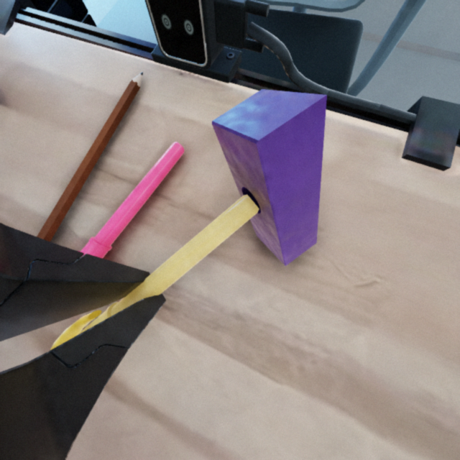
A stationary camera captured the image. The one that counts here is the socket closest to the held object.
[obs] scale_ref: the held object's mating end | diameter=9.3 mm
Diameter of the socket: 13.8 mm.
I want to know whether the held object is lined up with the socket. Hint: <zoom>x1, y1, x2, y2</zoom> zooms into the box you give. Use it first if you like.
<zoom>200, 150, 300, 250</zoom>
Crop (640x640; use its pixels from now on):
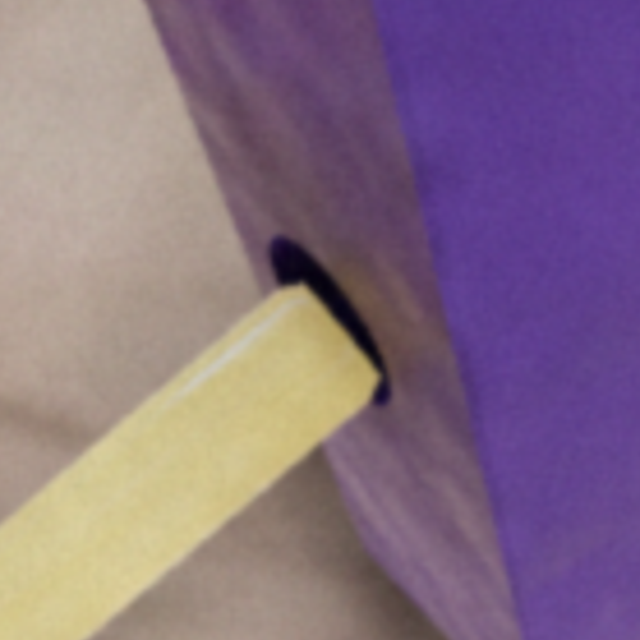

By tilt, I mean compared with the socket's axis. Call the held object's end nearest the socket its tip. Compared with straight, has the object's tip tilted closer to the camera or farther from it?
Closer to the camera.

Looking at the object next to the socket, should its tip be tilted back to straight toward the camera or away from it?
Its tip should be tilted back away from the camera.

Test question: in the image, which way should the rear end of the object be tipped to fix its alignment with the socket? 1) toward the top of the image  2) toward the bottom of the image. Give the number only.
1

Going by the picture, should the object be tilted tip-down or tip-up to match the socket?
tip-down

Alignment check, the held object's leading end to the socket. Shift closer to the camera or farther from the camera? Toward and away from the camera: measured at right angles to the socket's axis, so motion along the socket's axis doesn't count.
Farther

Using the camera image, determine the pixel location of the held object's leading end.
[341, 330]

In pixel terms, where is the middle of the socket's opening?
[328, 322]

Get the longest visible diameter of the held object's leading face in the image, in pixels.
144

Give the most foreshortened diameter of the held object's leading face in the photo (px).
4

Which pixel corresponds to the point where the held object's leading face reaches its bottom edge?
[387, 385]

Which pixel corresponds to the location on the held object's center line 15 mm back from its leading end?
[162, 481]

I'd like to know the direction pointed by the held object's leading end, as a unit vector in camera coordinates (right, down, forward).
[0.76, -0.63, -0.17]

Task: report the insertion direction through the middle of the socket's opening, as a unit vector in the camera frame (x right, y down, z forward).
[0.81, -0.57, 0.08]

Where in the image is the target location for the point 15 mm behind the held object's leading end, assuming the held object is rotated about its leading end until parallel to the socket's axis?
[147, 466]

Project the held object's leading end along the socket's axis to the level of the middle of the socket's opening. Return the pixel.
[359, 318]
